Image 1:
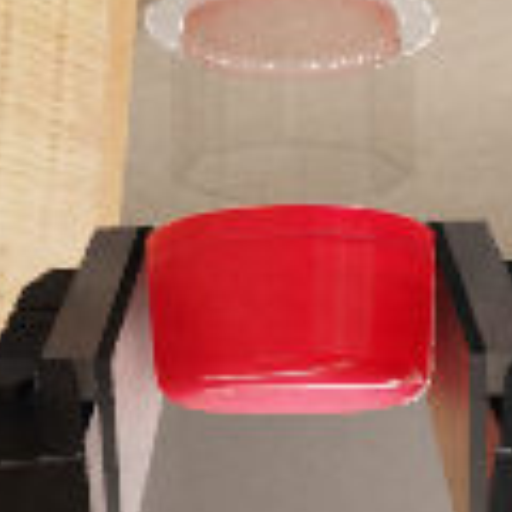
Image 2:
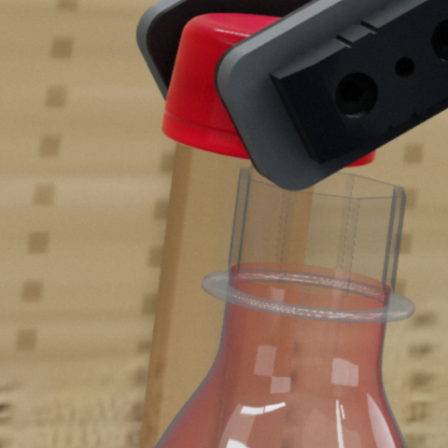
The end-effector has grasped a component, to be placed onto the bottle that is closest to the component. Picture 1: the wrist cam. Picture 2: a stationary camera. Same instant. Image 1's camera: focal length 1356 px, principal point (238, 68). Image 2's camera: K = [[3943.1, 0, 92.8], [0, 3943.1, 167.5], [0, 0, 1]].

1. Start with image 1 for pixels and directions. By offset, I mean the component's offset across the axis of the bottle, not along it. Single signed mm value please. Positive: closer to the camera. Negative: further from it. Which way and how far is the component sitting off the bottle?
-9
